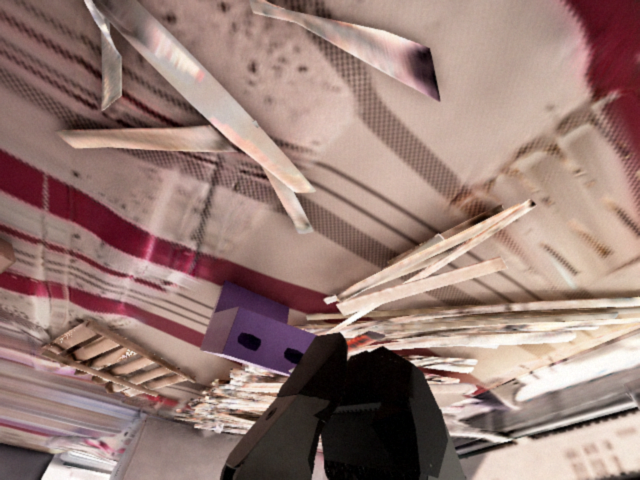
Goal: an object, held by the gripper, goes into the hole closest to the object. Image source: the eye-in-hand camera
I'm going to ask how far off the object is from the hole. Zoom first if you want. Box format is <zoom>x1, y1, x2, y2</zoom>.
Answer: <zoom>240, 320, 340, 420</zoom>
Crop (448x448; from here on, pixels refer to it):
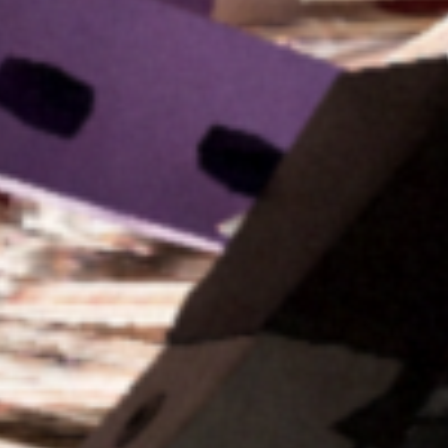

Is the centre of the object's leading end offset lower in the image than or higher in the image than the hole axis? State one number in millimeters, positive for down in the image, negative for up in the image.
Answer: 7

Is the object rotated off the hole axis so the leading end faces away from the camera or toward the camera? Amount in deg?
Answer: Can't tell exactly from this view: somewhere between 24.0 degrees toward and 16.0 degrees away. A closer look or another angle would help.

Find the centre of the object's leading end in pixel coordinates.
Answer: (245, 236)

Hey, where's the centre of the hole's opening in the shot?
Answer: (243, 162)

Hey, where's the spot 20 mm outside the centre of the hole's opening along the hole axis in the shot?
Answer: (330, 172)

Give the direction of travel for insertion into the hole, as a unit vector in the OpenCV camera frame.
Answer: [-0.48, 0.24, 0.84]

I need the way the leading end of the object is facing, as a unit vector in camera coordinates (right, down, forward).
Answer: [-0.42, 0.48, 0.77]

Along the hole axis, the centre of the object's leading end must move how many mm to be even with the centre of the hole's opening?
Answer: 1 mm

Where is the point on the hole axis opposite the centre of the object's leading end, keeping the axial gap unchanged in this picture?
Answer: (246, 163)

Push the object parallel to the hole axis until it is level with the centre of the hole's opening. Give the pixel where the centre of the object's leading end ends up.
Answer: (242, 235)
